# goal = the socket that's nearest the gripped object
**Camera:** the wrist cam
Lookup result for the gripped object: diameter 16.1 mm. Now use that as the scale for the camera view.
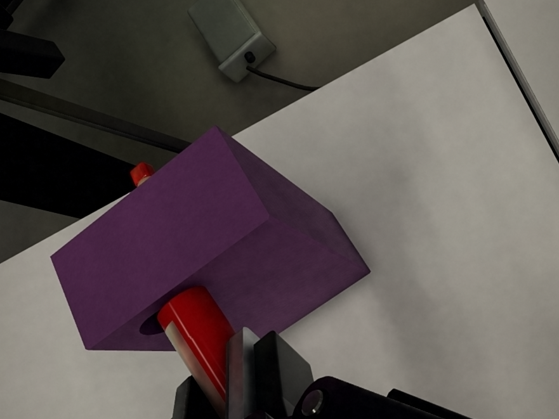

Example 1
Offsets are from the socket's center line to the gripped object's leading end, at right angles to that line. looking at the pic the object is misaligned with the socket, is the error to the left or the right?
to the right
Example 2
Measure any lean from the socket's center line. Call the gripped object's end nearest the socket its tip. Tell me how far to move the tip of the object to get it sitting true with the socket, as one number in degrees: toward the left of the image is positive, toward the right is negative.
-7°
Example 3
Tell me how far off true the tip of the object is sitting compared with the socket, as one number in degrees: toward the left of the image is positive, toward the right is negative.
7°
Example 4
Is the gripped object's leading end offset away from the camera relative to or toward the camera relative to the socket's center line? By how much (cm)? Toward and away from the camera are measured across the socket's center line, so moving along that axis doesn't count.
Toward, 1.1 cm
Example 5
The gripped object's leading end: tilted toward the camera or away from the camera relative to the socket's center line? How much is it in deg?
0°
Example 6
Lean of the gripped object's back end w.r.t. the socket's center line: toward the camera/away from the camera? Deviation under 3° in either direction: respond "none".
none
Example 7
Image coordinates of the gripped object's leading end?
[181, 303]
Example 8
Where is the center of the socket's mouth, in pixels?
[172, 316]
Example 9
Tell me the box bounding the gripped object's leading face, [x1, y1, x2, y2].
[156, 284, 205, 320]
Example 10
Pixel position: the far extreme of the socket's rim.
[177, 326]
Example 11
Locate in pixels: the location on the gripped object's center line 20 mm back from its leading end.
[219, 361]
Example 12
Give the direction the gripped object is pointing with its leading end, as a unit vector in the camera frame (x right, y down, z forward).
[-0.56, -0.73, 0.38]
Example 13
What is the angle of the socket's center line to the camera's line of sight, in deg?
71°
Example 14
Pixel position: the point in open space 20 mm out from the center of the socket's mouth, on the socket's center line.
[200, 377]
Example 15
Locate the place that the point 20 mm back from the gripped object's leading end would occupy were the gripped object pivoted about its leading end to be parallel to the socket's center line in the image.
[211, 366]
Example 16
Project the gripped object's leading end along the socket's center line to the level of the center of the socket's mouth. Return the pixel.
[179, 299]
